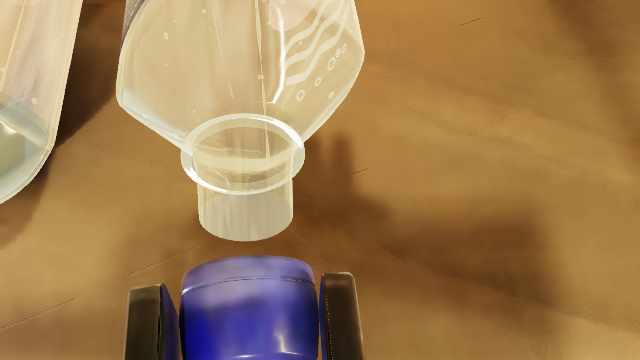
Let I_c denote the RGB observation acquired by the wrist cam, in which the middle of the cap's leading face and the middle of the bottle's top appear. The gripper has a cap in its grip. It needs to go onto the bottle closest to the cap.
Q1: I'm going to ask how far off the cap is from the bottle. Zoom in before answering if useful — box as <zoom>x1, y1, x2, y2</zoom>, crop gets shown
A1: <zoom>100, 90, 370, 360</zoom>
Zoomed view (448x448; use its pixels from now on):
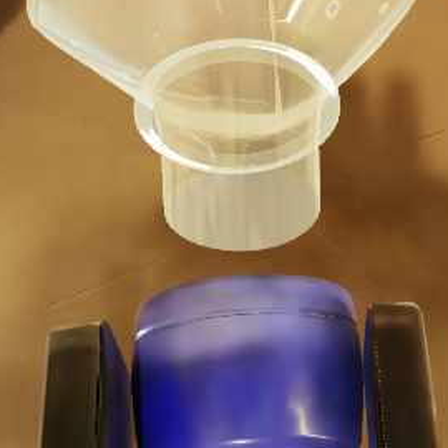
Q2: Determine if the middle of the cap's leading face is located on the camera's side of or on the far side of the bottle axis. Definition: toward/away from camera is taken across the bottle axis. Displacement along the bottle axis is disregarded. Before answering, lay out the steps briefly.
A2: Leading end at (245, 303), bottle at (243, 210)
Gap along the axis ≈ 14.3 mm
Pushed straight on, it lands at (241, 217)
Its miss has a component of 6.9 px away from the camera
Scale that way ≈ 3.75 px/mm
Offset = 6.9 / 3.75 = 1.8 mm
=> far side
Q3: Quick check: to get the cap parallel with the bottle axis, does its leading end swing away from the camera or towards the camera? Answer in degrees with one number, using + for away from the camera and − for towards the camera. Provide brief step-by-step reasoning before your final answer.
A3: Leading end at (245, 303)
10 mm back along its center line: (248, 375)
If it were straight, that would be at (248, 370)
The difference has a component of 7.4 px away from the camera
At about 3.16 px/mm, that's 7.4 / 3.16 = 2.3 mm
Its back end leans asin(2.3 / 10) = 13° that way, so its leading end points towards the camera
=> 13
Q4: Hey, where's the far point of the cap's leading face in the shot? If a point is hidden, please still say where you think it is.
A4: (246, 328)
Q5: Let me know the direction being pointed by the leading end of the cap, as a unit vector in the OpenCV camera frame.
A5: [-0.09, -0.92, 0.39]
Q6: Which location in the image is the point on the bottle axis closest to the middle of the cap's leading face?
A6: (247, 297)
